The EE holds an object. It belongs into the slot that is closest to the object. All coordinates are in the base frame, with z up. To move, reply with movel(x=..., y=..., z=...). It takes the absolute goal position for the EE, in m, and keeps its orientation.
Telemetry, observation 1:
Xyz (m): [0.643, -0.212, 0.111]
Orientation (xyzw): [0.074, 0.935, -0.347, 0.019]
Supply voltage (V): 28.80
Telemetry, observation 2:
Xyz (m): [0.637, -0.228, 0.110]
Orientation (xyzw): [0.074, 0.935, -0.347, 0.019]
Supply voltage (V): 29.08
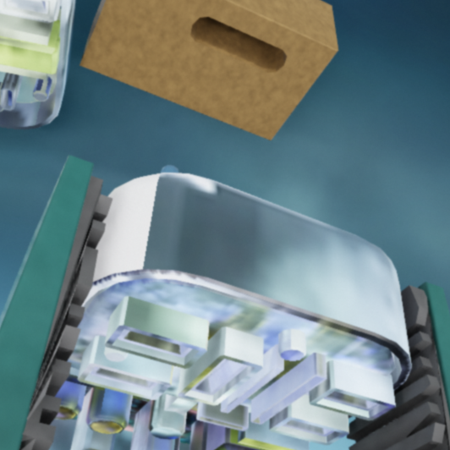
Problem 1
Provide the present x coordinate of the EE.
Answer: 0.637 m
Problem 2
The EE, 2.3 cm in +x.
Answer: movel(x=0.660, y=-0.228, z=0.110)
